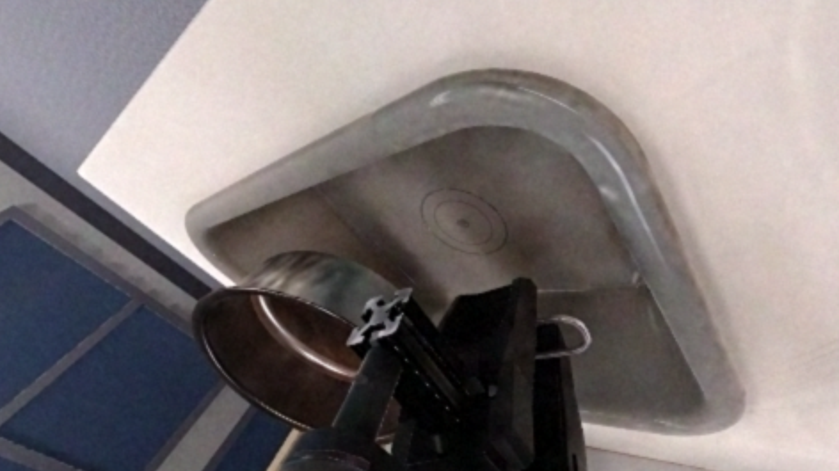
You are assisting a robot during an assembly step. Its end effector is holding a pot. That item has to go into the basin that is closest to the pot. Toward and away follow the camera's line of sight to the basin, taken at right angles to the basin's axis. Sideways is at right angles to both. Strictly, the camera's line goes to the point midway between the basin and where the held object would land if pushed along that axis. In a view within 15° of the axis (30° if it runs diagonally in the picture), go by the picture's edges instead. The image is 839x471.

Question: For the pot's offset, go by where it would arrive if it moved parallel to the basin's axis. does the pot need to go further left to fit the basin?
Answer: no
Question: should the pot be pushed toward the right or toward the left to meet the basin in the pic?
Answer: toward the right
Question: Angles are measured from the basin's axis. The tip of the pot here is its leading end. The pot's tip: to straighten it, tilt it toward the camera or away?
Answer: Toward, by 11.5°.
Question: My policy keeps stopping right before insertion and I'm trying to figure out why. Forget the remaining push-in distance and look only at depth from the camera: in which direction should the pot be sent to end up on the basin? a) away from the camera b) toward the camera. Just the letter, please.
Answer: b
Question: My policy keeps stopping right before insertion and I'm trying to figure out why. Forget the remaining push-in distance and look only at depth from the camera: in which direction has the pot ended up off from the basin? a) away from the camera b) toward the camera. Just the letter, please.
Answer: a
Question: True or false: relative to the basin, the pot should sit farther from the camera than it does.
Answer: False
